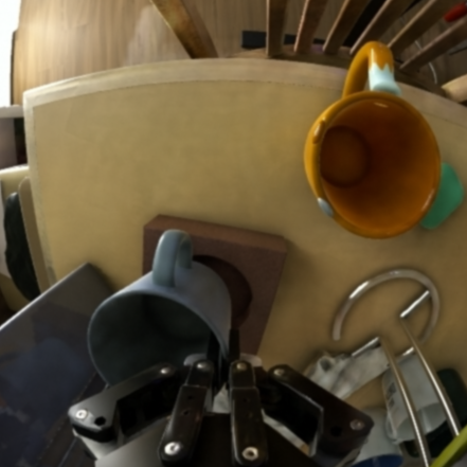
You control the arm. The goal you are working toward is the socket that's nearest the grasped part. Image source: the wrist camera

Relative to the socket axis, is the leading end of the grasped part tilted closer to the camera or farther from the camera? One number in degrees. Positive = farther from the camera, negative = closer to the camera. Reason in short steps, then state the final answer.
If it were straight, the grasped part would be seen about 36° from end-on
It's seen about 26° from end-on
Its back end leans 36 - 26 = 10° closer to the camera, so its leading end points farther from the camera
Answer: +10

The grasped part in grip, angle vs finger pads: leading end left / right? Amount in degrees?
right, 3°

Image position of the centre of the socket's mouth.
(204, 298)

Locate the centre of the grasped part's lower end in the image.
(185, 303)

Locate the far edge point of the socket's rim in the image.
(189, 331)

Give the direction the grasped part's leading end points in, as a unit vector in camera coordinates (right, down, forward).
[0.22, -0.26, 0.94]

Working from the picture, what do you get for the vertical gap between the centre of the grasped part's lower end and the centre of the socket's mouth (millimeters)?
11.7 mm

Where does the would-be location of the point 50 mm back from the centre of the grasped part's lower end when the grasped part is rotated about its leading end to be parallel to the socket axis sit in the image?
(168, 339)

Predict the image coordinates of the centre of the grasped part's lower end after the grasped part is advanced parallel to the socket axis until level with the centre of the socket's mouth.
(189, 296)
